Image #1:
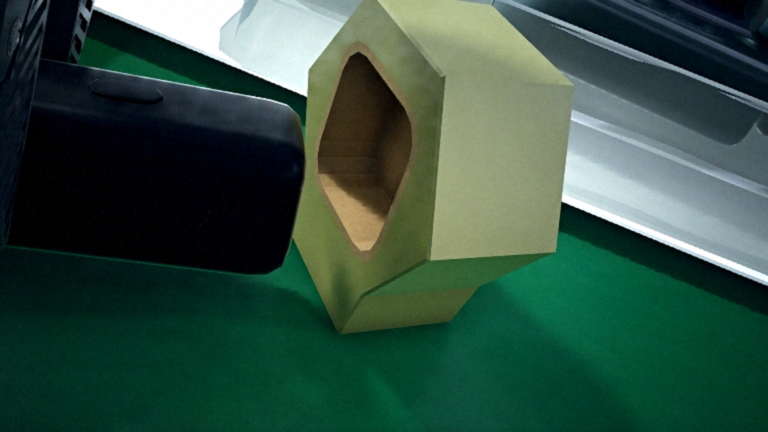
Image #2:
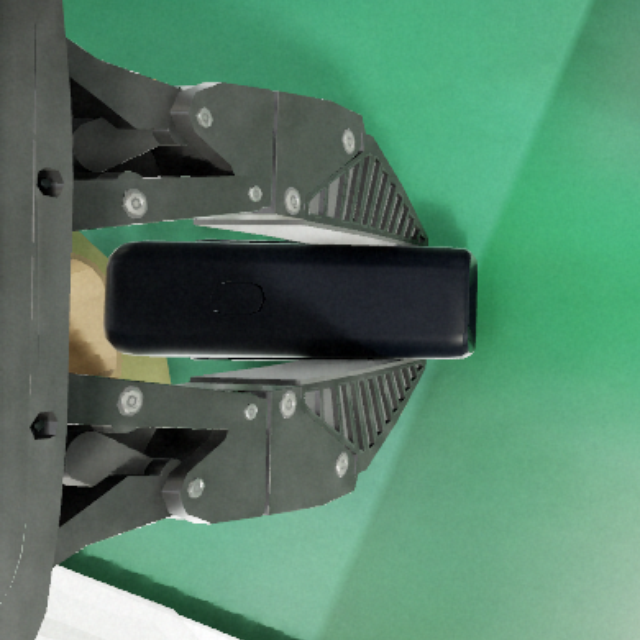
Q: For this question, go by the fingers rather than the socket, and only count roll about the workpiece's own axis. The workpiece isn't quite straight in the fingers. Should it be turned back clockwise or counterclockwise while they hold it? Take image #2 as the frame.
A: It should be turned back counterclockwise, 3 degrees.

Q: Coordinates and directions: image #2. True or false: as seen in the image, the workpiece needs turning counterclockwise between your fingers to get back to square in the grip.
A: True

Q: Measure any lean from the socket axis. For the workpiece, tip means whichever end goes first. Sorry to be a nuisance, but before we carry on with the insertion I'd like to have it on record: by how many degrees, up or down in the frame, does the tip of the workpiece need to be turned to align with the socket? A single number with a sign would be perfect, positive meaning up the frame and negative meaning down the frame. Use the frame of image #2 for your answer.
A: -17°

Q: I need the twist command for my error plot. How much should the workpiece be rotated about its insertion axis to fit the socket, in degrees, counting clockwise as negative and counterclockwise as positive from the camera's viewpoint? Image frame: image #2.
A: -9°

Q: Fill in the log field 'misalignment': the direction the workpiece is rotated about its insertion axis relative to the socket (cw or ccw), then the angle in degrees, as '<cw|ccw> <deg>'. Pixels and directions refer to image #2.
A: ccw 9

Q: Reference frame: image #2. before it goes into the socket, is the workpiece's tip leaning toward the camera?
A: no

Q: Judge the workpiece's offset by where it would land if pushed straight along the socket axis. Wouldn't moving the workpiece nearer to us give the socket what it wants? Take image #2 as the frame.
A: Yes

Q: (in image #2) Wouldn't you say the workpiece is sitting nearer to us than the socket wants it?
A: No

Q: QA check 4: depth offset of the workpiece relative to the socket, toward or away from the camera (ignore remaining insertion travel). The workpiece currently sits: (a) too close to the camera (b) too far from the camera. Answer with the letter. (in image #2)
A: b
